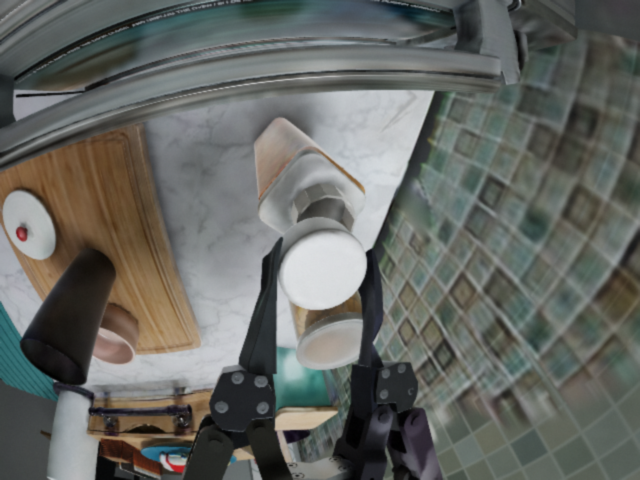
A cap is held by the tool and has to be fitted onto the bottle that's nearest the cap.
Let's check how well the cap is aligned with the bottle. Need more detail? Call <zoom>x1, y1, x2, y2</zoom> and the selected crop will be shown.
<zoom>220, 160, 400, 340</zoom>
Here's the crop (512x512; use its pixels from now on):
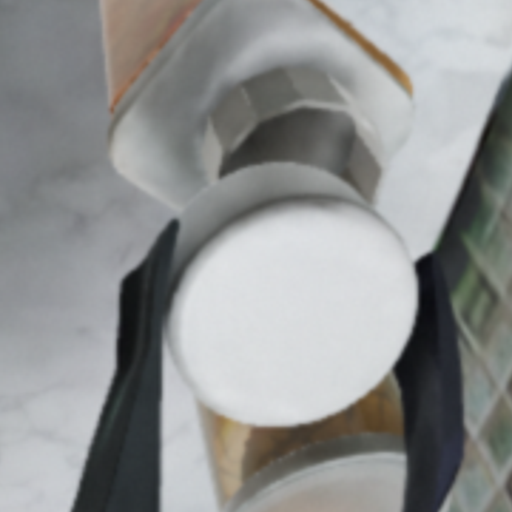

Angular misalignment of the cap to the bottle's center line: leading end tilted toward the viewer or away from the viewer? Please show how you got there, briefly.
If it were straight, the cap would be seen about 40° from end-on
It's seen about 29° from end-on
Its back end leans 40 - 29 = 11° toward the viewer, so its leading end points away from the viewer
Final answer: Away

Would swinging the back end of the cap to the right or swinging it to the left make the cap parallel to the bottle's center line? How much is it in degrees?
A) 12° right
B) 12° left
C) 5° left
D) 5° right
C

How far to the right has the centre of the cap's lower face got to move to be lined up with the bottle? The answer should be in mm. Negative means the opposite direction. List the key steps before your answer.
Leading end at (269, 272), bottle at (303, 182)
Gap along the axis ≈ 23.1 mm
Pushed straight on, it lands at (244, 204)
Its miss has a component of 63.3 px to the left
Scale that way ≈ 4.9 px/mm
Offset = 63.3 / 4.9 = 12.9 mm
Final answer: +12.9

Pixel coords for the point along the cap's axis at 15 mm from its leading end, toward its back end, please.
(291, 311)

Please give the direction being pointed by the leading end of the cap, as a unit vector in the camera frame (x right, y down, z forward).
[-0.26, -0.37, 0.89]

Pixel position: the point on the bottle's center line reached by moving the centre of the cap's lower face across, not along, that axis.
(336, 247)

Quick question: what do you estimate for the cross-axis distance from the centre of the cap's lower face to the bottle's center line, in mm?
12.9
